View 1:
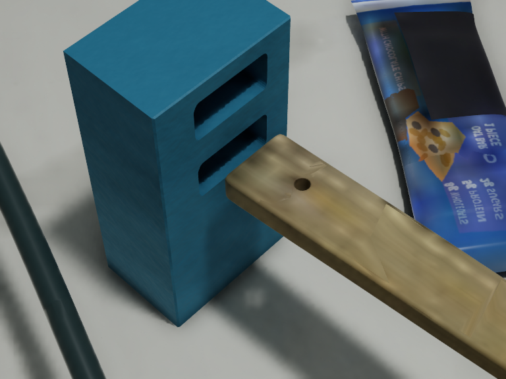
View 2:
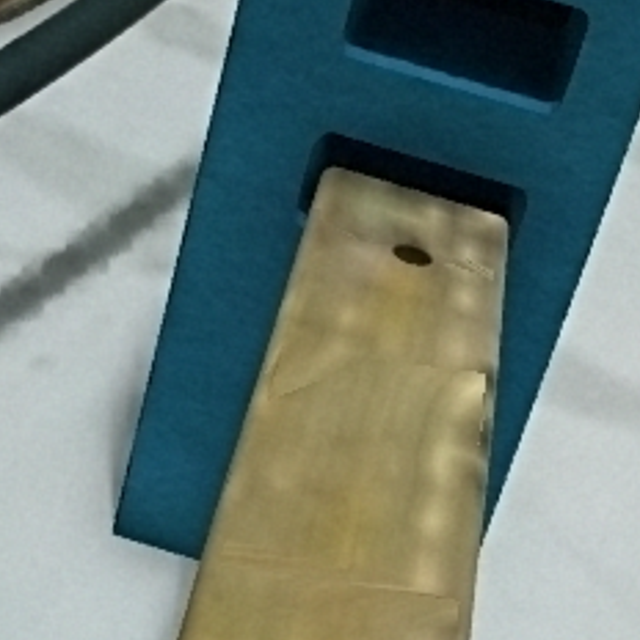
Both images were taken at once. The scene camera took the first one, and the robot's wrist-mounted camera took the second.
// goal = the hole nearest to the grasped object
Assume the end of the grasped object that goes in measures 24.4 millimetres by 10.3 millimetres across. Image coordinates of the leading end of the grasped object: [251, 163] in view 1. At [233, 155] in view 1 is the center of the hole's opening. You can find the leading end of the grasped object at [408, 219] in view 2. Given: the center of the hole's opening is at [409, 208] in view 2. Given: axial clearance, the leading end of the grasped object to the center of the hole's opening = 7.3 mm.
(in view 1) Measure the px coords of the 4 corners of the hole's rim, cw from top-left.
[197, 167], [266, 112], [266, 144], [199, 198]
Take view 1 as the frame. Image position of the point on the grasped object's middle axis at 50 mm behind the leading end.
[385, 257]
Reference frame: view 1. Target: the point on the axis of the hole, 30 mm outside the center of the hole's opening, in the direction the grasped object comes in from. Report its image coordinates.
[308, 211]
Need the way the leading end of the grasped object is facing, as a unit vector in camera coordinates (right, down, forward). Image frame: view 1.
[-0.73, -0.52, 0.44]
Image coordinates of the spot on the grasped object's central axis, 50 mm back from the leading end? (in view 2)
[360, 435]
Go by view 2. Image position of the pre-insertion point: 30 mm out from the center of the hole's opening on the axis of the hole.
[379, 324]
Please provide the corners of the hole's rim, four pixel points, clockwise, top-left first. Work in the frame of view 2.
[317, 127], [532, 191], [499, 286], [290, 224]
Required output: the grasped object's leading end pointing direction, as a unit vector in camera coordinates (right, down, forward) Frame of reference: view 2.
[0.12, -0.40, 0.91]
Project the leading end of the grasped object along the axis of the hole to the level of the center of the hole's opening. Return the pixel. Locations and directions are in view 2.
[414, 194]
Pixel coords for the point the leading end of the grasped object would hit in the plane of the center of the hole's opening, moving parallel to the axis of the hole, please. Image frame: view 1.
[233, 150]
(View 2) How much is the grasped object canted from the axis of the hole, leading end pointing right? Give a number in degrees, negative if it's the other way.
-1
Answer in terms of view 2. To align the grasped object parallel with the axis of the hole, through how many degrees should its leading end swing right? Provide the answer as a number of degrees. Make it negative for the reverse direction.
+1
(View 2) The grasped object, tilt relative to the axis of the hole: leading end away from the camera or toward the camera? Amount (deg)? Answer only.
away, 2°
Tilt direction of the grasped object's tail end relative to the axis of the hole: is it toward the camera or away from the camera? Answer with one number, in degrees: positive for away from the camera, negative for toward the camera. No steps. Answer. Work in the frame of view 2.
-2
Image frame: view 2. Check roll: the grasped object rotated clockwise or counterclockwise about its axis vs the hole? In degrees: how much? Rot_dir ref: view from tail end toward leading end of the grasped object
0°
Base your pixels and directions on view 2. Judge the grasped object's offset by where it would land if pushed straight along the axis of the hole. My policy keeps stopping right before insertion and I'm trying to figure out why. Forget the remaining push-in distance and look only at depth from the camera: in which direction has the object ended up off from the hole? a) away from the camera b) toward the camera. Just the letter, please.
b
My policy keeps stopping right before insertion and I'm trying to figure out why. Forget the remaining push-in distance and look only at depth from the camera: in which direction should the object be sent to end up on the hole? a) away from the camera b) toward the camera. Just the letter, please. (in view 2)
a
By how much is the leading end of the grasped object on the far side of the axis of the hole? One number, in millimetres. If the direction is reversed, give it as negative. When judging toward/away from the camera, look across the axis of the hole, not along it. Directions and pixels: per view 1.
-1.8
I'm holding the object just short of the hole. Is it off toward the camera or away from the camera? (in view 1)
It's off toward the camera.
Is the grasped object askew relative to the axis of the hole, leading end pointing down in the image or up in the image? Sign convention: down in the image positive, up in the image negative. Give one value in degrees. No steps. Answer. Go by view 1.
+2
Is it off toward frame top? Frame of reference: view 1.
Yes
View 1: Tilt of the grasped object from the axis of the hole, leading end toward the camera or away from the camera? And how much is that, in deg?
away, 1°
